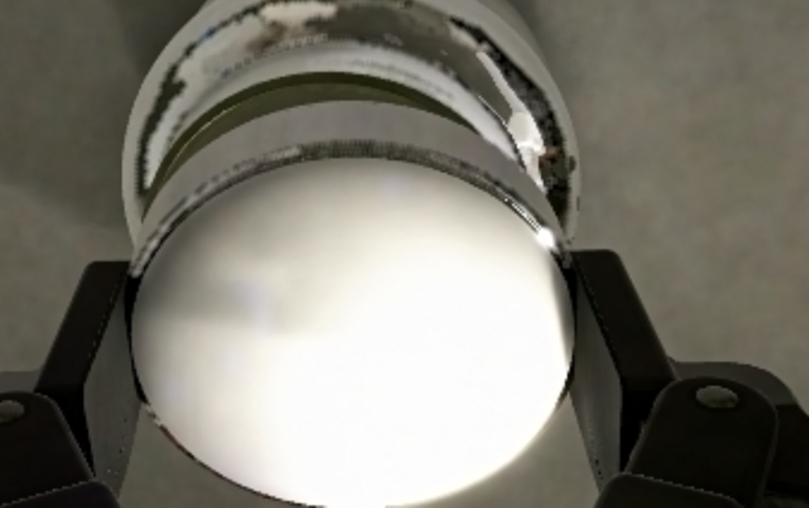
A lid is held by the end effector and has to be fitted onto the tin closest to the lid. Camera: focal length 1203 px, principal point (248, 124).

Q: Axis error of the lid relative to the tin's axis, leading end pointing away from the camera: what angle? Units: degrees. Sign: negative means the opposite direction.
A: -8

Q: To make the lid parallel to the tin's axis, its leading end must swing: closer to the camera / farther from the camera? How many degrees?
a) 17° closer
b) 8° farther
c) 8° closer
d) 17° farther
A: b

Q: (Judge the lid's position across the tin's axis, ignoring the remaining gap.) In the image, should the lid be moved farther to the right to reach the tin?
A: No

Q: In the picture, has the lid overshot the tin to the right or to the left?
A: It has overshot to the right.

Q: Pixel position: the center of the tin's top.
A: (332, 263)

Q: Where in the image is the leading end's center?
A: (347, 293)

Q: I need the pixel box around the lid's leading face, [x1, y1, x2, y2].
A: [131, 101, 569, 455]

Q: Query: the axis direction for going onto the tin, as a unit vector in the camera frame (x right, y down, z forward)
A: [0.14, -0.34, 0.93]

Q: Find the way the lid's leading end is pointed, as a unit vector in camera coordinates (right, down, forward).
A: [0.04, -0.48, 0.88]

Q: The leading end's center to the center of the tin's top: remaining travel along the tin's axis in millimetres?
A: 8 mm

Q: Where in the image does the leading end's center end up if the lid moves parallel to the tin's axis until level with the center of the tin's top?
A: (351, 267)

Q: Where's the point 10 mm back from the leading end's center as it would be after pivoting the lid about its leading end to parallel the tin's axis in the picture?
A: (342, 327)

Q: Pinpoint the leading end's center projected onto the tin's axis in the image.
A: (327, 289)
